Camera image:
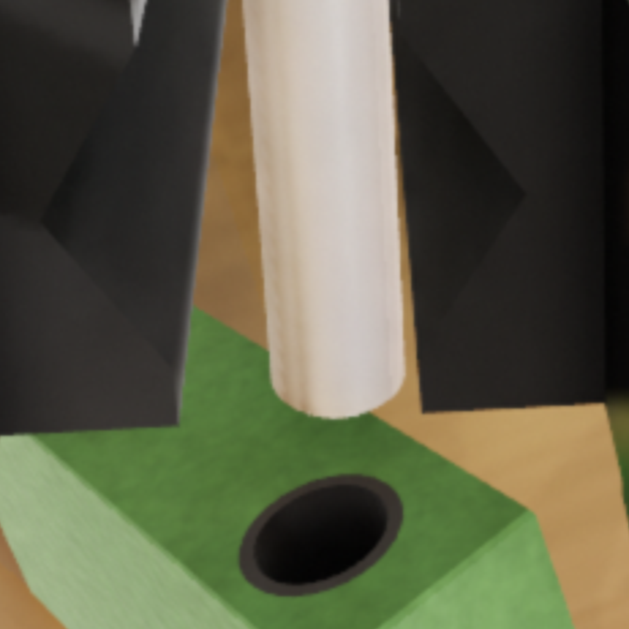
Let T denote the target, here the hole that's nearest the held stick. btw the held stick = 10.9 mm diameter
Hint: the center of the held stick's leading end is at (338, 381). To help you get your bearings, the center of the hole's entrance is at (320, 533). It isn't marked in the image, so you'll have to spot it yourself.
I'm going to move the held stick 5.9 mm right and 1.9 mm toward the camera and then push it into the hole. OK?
No. That move goes the wrong way. Tilt the held stick's tail end 14 deg left and 5 deg away from the camera, pivoting on its leading end. Shift the held stick 5.9 mm left and 1.9 mm toward the camera. Then push it straight in.
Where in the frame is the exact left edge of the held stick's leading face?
(273, 393)
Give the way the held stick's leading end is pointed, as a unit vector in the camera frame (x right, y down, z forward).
[0.05, 0.93, 0.36]
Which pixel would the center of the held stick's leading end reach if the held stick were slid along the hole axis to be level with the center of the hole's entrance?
(380, 492)
